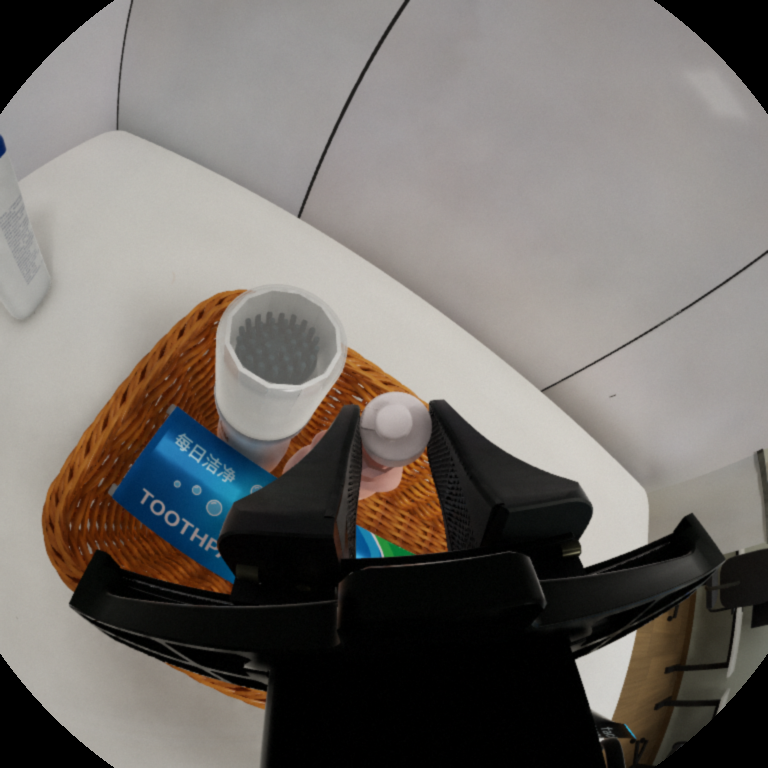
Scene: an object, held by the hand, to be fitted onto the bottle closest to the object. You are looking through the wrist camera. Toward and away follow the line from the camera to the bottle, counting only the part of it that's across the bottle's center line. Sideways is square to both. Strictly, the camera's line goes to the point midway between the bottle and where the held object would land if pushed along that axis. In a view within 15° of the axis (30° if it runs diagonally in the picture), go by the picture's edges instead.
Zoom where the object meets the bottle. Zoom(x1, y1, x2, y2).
zoom(340, 370, 470, 500)
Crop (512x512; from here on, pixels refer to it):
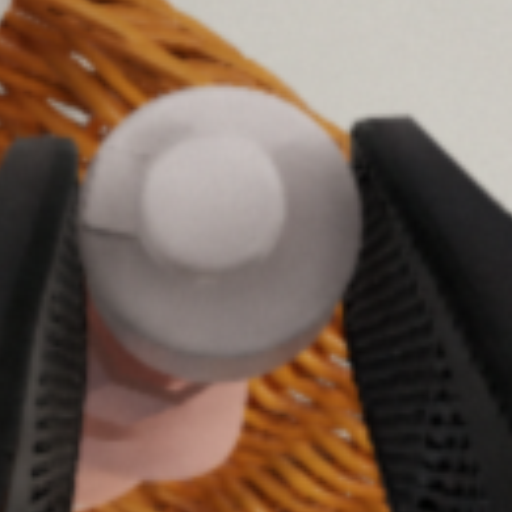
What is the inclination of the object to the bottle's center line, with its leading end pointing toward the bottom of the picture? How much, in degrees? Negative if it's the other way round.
13
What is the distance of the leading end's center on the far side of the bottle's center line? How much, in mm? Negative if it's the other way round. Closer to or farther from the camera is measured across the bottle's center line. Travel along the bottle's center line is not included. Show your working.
Leading end at [216, 259], bottle at [163, 311]
Gap along the axis ≈ 11.4 mm
Pushed straight on, it lands at [165, 288]
Its miss has a component of 13.0 px further from the camera
Scale that way ≈ 8.26 px/mm
Offset = 13.0 / 8.26 = 1.6 mm
Answer: 1.6
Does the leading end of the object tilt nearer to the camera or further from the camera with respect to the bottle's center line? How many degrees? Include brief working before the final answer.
Leading end at [216, 259]
10 mm back along its center line: [218, 229]
If it were straight, that would be at [267, 229]
The difference has a component of 35.5 px nearer to the camera
At about 9.08 px/mm, that's 35.5 / 9.08 = 3.9 mm
Its tail end leans asin(3.9 / 10) = 23° that way, so its leading end points further from the camera
Answer: further, 23°
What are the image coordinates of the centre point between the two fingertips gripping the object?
[212, 204]
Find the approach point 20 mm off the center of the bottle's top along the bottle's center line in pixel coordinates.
[258, 259]
